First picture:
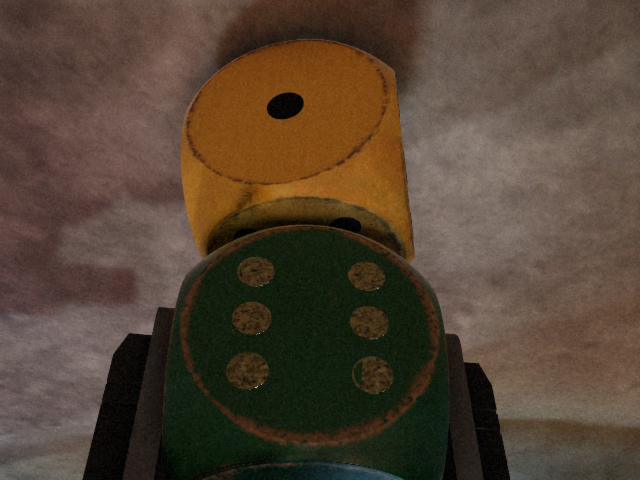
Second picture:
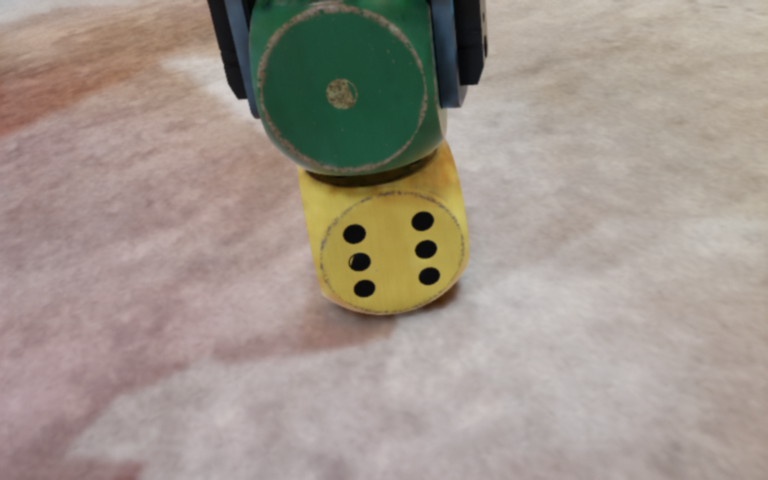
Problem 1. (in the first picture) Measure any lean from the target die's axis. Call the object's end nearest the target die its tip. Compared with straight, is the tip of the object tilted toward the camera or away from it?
The tip is tilted 5° away from the camera.

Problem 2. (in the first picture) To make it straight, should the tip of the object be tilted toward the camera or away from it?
The tip should be tilted 5° toward the camera.

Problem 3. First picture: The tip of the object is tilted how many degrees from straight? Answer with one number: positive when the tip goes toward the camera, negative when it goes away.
-5°

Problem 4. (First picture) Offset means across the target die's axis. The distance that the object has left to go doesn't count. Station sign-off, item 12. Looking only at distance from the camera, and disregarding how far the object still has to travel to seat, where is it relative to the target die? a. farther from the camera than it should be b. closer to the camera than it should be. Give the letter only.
a

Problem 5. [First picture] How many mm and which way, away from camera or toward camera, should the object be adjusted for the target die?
5.7 mm toward the camera.
